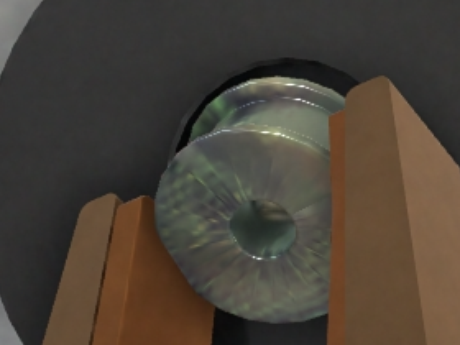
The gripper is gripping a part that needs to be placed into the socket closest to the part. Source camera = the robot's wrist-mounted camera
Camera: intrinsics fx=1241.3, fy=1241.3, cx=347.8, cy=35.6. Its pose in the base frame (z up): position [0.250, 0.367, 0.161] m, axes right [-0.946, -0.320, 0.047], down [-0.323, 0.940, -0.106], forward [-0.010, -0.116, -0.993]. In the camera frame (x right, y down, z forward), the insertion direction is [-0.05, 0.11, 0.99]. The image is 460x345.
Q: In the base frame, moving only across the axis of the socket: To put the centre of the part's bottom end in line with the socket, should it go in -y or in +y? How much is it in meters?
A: +y, 0.001 m

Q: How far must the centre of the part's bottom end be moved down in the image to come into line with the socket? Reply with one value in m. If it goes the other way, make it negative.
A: 0.001

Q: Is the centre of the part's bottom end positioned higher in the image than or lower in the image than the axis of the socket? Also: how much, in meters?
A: higher, 0.001 m

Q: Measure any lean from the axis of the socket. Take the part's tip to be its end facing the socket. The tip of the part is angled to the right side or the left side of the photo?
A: It is angled to the right side.

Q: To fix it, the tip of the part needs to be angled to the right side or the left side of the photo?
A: It needs to be angled to the left side.

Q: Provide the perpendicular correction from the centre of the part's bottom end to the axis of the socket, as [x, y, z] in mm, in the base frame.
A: [0.0, 0.7, 0.0]

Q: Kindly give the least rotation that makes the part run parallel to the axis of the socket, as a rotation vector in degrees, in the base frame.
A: [32, -3, 0]

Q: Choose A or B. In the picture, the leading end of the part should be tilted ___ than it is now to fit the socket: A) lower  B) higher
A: A

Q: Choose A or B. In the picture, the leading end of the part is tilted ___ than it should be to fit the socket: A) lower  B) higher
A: B

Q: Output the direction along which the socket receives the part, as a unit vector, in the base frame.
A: [0.00, 0.00, -1.00]

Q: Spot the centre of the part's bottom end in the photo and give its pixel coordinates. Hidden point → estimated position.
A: [289, 171]

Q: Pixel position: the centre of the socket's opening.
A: [287, 177]

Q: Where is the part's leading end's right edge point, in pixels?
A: [393, 182]

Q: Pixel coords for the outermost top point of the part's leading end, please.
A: [276, 75]

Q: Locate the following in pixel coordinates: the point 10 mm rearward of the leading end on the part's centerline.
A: [264, 225]

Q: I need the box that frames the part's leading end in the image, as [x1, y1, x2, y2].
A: [188, 75, 393, 260]

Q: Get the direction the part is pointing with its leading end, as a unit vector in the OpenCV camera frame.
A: [0.18, -0.40, 0.90]

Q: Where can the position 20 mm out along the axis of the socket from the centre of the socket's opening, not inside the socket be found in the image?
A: [286, 179]

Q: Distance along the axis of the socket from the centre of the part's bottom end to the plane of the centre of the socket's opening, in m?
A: Unclear when looking along the axis: about 0.005 to 0.019 m. A look from the side would settle it.

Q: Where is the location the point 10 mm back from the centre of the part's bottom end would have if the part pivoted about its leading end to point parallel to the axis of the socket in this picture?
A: [289, 171]

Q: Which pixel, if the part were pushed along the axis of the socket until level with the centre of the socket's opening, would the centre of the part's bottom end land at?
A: [289, 170]
